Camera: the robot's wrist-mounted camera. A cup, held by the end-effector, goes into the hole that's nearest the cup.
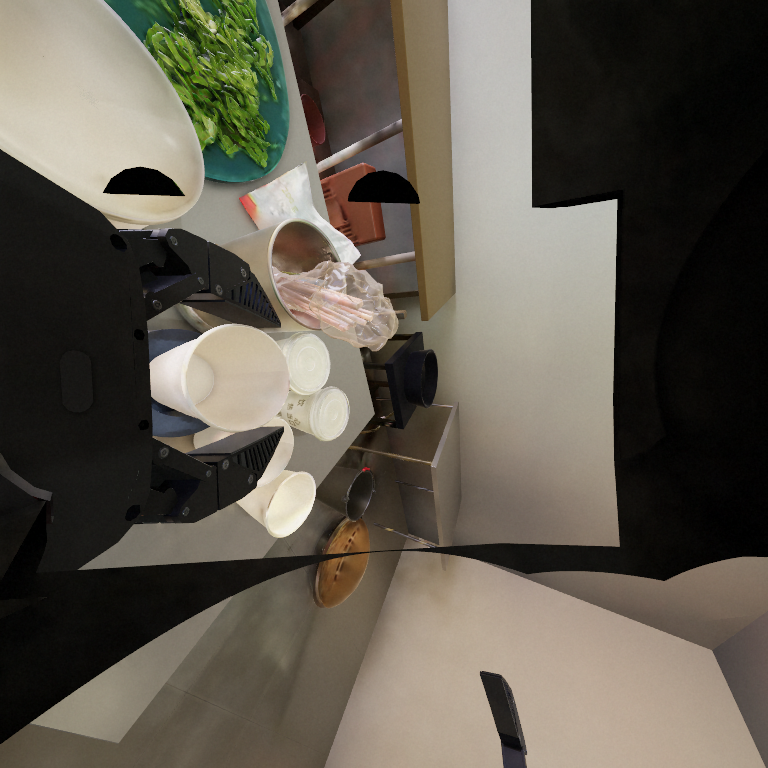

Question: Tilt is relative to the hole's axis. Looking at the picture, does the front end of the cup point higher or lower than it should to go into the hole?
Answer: lower

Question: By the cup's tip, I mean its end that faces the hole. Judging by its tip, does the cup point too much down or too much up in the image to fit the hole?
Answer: down

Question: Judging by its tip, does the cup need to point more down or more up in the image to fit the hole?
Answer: up

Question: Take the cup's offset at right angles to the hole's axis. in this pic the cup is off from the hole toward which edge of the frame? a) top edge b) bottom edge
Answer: a

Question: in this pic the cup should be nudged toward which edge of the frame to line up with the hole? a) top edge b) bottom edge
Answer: b

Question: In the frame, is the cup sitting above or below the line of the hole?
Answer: Above

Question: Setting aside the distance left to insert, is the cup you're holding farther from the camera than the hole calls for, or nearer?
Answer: Nearer

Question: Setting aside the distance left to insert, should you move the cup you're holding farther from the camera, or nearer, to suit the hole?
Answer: Farther
